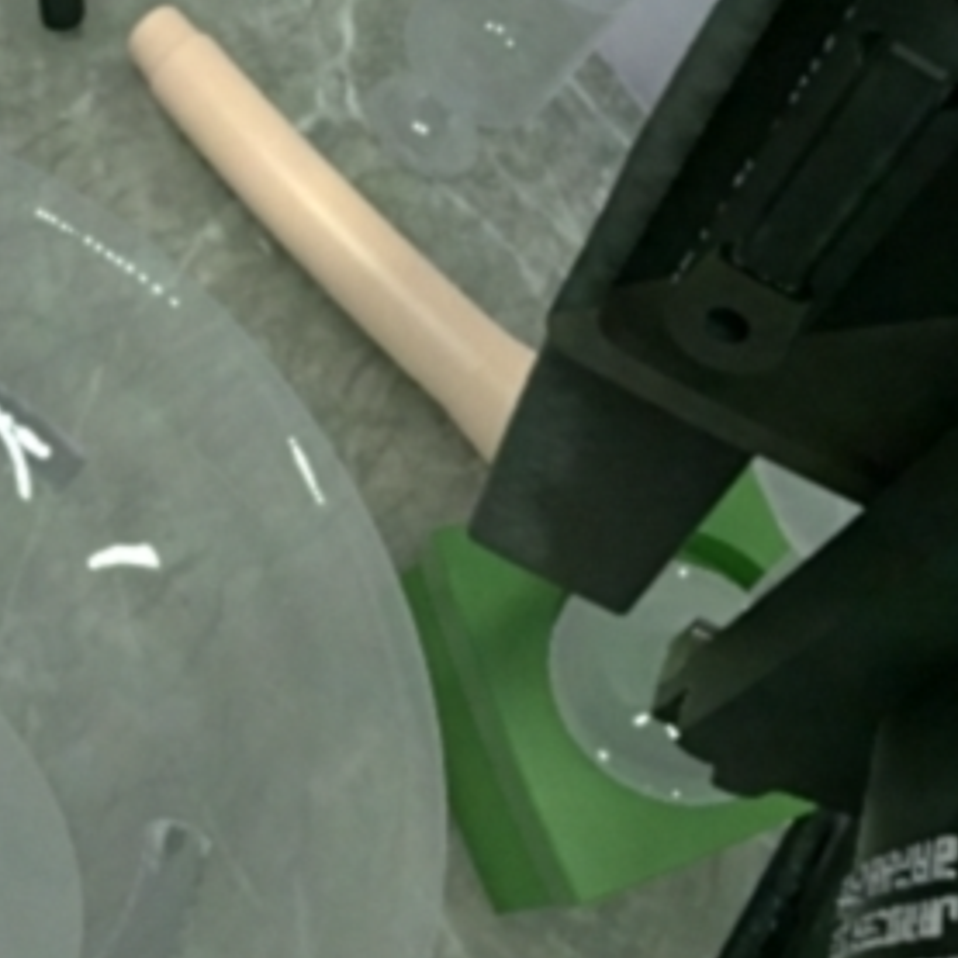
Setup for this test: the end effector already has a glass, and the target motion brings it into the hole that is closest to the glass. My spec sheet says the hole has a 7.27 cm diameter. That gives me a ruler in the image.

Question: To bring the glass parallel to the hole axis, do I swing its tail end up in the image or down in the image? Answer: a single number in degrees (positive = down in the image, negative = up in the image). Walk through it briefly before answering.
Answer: Leading end at (676, 681)
50 mm back along its center line: (755, 608)
If it were straight, that would be at (749, 636)
The difference has a component of 30.2 px up in the image
At about 4.12 px/mm, that's 30.2 / 4.12 = 7.3 mm
Its tail end leans asin(7.3 / 50) = 8° that way, so its leading end points down in the image
Final answer: 8
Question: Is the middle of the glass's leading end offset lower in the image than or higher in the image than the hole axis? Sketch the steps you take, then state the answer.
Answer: Leading end at (676, 681), hole at (683, 648)
Gap along the axis ≈ 8.2 mm
Pushed straight in, it lands at (667, 687)
Its miss has a component of 41.5 px down in the image
Scale that way ≈ 3.43 px/mm
Offset = 41.5 / 3.43 = 12.1 mm
Final answer: lower
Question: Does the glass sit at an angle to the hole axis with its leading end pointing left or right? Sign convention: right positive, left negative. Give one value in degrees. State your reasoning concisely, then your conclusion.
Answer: Leading end at (676, 681)
50 mm back along its center line: (755, 608)
If it were straight, that would be at (749, 636)
The difference has a component of 4.8 px right
At about 4.25 px/mm, that's 4.8 / 4.25 = 1.1 mm
Its tail end leans asin(1.1 / 50) = 1° that way, so its leading end points left
Final answer: -1
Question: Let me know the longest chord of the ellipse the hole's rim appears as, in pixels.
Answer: 266
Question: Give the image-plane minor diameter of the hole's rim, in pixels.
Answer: 234
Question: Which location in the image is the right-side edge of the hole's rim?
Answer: (805, 672)
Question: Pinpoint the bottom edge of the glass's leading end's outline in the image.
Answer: (672, 803)
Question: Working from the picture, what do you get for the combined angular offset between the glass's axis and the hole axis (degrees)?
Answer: 9
